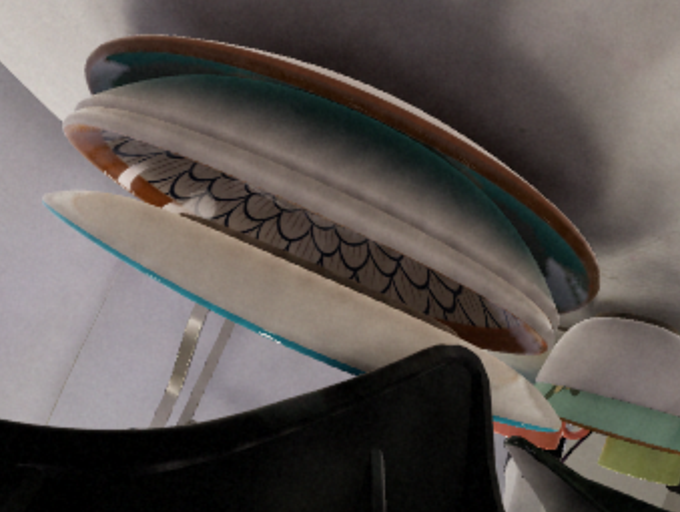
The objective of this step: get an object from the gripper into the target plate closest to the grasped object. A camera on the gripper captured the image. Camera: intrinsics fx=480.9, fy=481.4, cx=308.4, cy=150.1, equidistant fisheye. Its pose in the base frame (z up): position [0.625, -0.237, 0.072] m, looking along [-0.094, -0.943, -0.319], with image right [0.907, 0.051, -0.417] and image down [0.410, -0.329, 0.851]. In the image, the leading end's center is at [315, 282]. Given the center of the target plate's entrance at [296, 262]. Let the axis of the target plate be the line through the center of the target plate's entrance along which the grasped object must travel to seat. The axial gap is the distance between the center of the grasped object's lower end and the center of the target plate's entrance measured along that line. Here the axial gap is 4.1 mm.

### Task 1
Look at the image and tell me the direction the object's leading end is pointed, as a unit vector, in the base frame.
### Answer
[-0.01, 0.00, -1.00]
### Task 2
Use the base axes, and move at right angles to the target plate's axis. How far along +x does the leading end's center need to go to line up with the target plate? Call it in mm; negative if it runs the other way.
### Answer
-10.1
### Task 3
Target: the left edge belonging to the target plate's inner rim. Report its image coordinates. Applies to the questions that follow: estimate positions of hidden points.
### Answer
[94, 159]
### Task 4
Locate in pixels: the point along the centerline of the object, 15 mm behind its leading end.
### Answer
[299, 316]
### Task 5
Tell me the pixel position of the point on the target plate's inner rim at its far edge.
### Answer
[293, 279]
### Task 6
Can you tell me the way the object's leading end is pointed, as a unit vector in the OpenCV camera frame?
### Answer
[0.41, -0.86, 0.32]
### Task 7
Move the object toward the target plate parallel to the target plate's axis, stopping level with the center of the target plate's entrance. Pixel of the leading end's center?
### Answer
[319, 272]
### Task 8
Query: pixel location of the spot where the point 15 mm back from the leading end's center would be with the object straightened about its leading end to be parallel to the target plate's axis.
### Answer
[299, 316]
